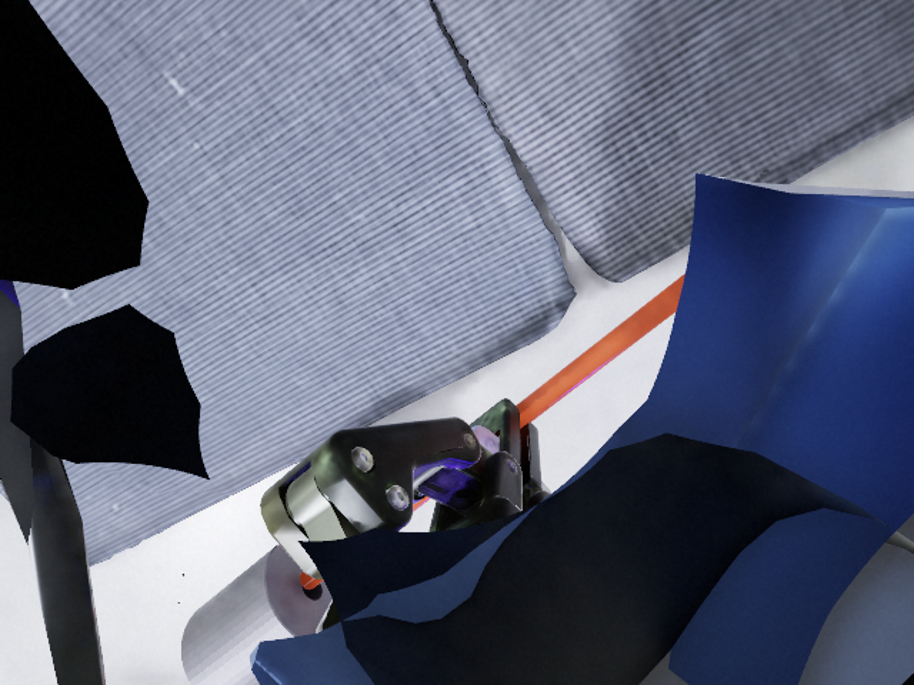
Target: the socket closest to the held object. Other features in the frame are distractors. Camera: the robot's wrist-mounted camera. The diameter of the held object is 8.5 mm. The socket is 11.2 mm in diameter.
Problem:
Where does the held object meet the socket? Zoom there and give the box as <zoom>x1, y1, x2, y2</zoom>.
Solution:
<zoom>230, 520, 380, 670</zoom>
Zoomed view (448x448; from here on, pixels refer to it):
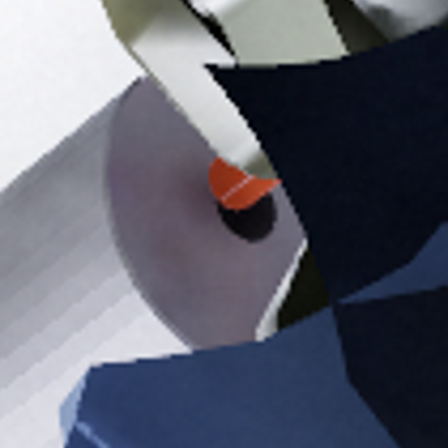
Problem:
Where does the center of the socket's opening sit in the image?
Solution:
[246, 204]
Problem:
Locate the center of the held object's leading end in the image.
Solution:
[231, 182]
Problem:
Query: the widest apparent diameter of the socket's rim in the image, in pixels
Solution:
78 px
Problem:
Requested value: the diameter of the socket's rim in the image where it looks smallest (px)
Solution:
55 px
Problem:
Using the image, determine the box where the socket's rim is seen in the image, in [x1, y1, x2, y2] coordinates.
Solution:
[215, 168, 276, 241]
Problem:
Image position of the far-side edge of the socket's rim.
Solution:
[267, 187]
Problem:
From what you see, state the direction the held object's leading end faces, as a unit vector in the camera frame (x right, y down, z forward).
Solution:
[-0.73, 0.62, 0.29]
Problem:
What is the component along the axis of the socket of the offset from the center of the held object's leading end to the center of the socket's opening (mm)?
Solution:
1.5 mm
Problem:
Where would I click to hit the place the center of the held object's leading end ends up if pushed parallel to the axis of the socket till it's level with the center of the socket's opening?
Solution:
[224, 187]
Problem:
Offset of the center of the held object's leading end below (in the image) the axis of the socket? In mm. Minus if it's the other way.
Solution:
-3.8
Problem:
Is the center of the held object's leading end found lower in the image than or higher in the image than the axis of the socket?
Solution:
Higher
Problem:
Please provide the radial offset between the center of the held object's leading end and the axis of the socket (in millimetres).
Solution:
4.2 mm
